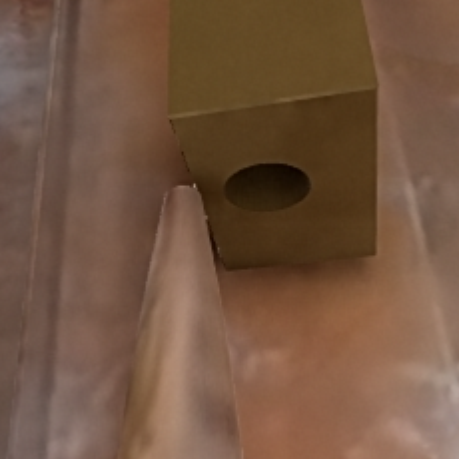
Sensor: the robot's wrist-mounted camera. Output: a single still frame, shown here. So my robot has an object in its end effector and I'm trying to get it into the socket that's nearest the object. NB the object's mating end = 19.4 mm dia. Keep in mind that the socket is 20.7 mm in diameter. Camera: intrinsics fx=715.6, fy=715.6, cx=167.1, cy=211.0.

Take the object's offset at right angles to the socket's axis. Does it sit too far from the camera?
No.
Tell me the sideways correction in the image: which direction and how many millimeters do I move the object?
Right, 19.8 mm
